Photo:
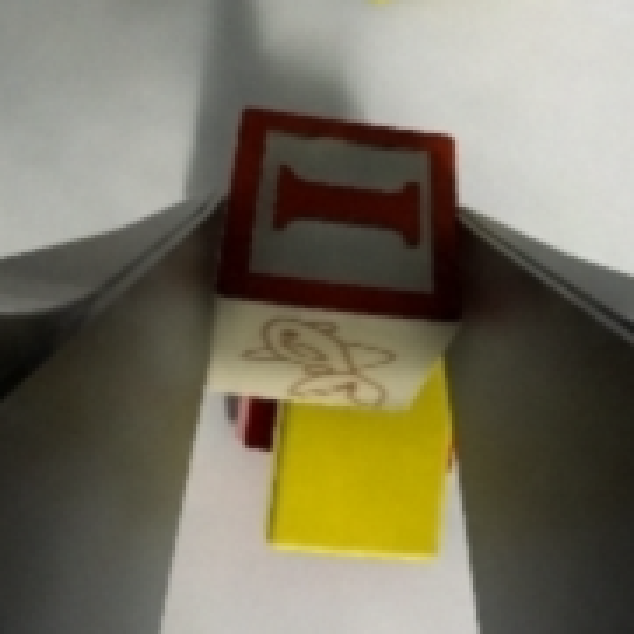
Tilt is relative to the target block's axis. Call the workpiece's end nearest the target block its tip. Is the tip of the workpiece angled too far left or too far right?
Too far left
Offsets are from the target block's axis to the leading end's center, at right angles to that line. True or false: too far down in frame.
False
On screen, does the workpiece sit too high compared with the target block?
Yes
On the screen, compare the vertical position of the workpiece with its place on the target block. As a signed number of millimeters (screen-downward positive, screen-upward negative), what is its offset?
-11 mm
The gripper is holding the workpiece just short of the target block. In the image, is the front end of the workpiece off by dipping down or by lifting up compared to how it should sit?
down
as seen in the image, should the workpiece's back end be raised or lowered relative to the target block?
it should be lowered.
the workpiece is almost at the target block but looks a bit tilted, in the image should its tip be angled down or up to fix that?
its tip should be angled up.
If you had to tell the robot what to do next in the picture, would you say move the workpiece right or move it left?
I'd say move it right.
